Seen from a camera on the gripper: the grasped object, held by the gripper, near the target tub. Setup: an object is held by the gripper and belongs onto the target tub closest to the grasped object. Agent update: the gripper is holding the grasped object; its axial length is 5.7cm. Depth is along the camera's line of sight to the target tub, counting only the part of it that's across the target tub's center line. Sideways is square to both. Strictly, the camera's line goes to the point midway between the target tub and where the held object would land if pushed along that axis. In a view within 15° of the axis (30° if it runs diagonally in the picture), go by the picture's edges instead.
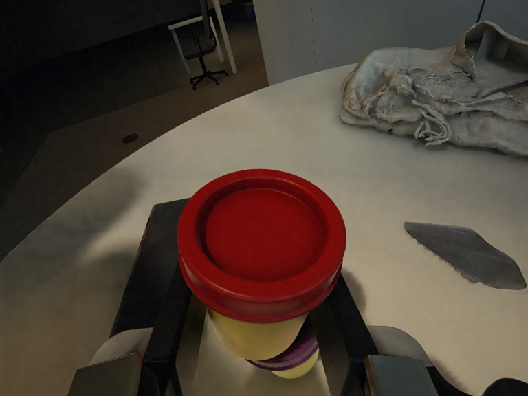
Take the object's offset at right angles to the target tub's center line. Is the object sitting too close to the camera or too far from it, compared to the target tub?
Too close
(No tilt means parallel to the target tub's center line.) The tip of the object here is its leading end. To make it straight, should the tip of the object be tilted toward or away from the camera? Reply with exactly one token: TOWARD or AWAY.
TOWARD
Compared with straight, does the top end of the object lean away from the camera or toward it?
toward
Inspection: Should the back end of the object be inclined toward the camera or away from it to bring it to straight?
The back end should be inclined 7° away from the camera.
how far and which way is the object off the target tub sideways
7.3 mm left
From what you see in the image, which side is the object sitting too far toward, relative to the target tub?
The left
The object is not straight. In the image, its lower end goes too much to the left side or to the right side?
left
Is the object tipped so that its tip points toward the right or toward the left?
Its tip points toward the left.
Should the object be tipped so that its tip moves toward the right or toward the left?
Its tip should move toward the right.
